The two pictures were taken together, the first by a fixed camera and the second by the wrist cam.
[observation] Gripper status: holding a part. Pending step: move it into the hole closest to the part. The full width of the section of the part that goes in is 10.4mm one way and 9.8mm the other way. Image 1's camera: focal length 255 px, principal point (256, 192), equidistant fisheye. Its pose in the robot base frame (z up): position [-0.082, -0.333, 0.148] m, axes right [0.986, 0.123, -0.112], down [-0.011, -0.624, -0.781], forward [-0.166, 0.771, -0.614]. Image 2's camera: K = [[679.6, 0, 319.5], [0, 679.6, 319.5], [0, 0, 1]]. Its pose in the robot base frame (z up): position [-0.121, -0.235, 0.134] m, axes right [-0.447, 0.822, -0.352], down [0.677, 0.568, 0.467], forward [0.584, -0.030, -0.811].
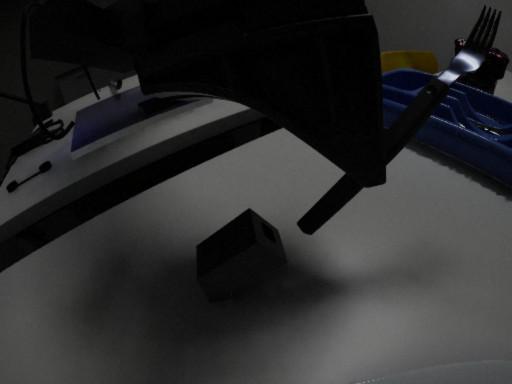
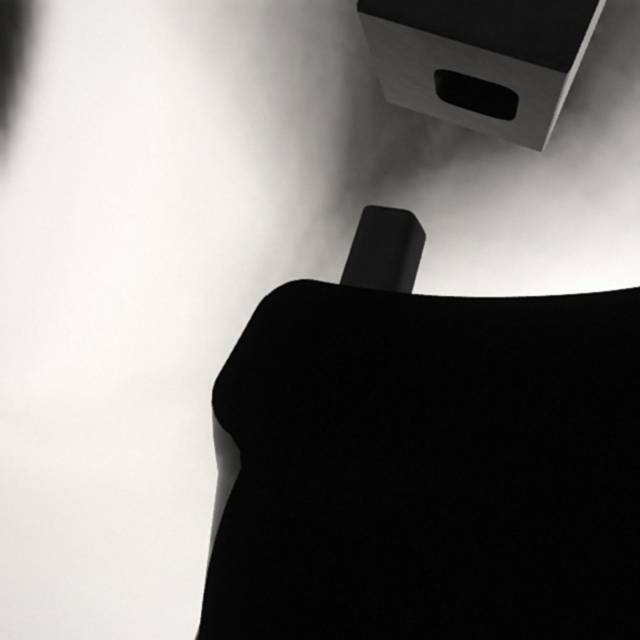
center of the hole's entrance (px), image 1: (268, 232)
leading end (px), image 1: (303, 229)
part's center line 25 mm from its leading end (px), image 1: (336, 198)
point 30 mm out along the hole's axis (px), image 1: (312, 202)
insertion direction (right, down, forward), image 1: [-0.76, 0.57, 0.31]
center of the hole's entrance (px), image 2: (475, 95)
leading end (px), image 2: (397, 217)
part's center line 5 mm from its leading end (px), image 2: (388, 250)
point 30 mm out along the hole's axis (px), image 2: (386, 310)
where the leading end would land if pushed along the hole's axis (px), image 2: (442, 108)
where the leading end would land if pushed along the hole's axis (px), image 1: (279, 245)
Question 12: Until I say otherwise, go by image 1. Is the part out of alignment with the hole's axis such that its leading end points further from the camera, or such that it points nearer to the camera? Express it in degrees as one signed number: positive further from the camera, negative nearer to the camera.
0
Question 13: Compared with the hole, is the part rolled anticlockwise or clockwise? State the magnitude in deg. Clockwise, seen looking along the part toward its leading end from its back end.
13 deg anticlockwise
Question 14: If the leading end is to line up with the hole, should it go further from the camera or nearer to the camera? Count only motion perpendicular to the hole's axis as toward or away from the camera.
nearer
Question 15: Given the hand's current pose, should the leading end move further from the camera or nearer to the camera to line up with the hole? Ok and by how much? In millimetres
3 mm nearer
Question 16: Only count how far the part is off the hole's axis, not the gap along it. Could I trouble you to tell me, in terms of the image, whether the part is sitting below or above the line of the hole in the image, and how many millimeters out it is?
Below, 9 mm
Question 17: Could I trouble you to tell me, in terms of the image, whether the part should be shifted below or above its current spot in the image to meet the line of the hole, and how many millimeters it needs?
Above, 9 mm
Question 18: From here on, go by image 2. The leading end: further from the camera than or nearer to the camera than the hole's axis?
further
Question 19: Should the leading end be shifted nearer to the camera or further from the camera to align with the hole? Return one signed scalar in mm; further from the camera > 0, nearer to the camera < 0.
-9
